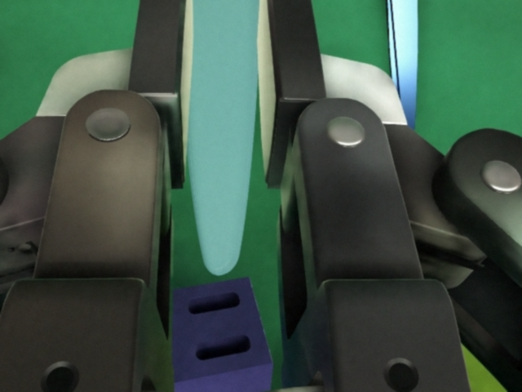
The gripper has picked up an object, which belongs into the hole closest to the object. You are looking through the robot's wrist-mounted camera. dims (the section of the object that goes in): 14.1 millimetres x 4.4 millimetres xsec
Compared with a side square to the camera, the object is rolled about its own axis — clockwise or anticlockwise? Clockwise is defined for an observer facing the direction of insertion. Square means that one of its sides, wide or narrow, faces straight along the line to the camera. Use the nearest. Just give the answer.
anticlockwise
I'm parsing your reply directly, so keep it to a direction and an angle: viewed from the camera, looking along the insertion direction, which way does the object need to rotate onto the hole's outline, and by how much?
clockwise 14°
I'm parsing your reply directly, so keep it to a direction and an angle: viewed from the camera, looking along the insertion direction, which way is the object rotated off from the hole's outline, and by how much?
counterclockwise 14°
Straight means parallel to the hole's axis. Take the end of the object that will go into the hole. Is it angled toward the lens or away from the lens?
Toward the lens
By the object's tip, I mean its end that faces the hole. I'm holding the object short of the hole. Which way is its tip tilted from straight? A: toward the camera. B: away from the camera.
A
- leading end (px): (221, 273)
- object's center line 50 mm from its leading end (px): (220, 96)
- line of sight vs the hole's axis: 34°
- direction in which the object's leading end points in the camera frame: [-0.04, 0.84, 0.55]
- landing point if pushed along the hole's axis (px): (222, 302)
